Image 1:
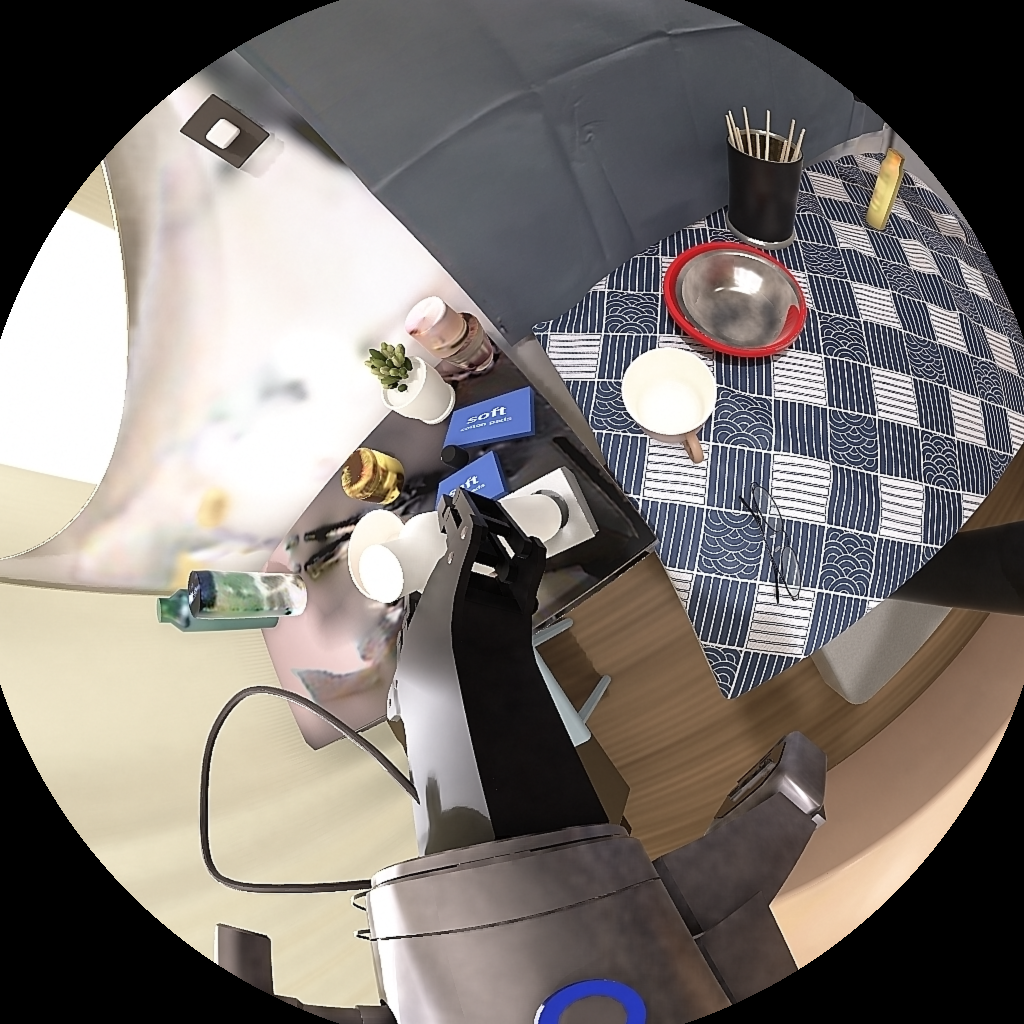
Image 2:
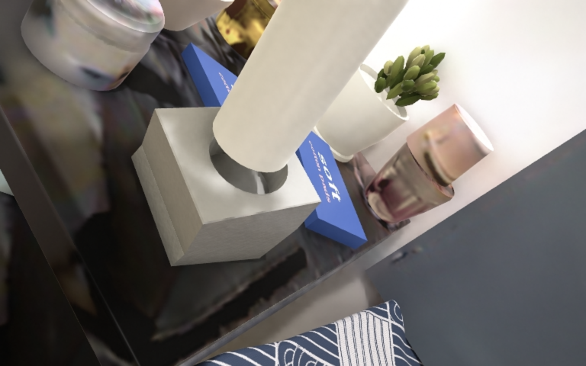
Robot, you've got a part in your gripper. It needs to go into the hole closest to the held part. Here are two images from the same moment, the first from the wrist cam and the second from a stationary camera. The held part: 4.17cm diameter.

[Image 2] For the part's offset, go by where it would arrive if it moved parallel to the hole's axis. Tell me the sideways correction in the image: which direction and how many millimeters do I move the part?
Right, 4.1 mm

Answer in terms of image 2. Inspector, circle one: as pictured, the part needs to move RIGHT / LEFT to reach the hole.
Right

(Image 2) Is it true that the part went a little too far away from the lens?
Yes

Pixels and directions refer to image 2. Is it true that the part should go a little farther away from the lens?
No

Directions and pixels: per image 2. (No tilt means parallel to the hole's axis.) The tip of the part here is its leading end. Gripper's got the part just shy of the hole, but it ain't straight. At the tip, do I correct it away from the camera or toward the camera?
Away
